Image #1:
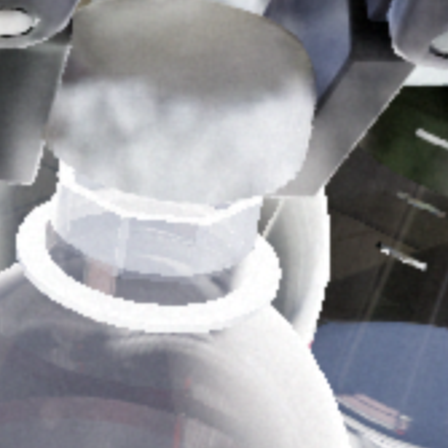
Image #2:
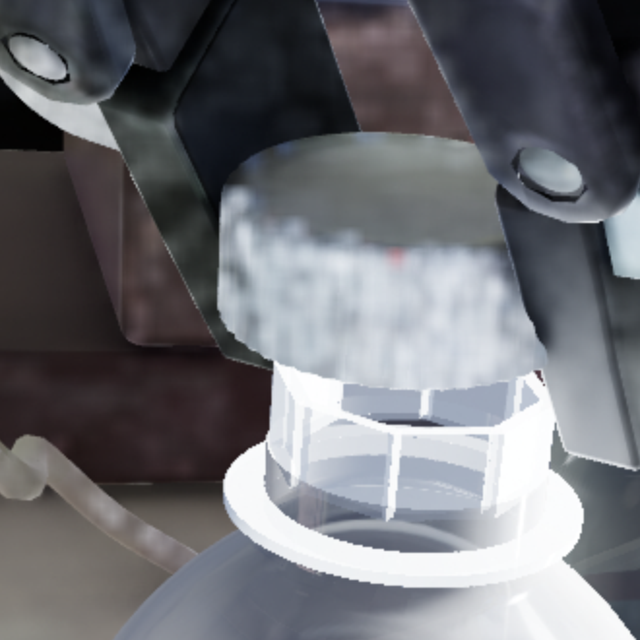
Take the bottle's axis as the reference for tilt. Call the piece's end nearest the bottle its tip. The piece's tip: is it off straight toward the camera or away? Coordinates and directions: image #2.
Away, by 3°.
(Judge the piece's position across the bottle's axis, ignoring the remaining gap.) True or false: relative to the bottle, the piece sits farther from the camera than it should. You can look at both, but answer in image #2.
False
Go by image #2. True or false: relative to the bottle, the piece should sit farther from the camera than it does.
True
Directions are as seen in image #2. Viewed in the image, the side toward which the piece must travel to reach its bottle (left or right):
Right
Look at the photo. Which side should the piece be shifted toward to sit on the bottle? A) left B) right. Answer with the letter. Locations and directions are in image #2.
B
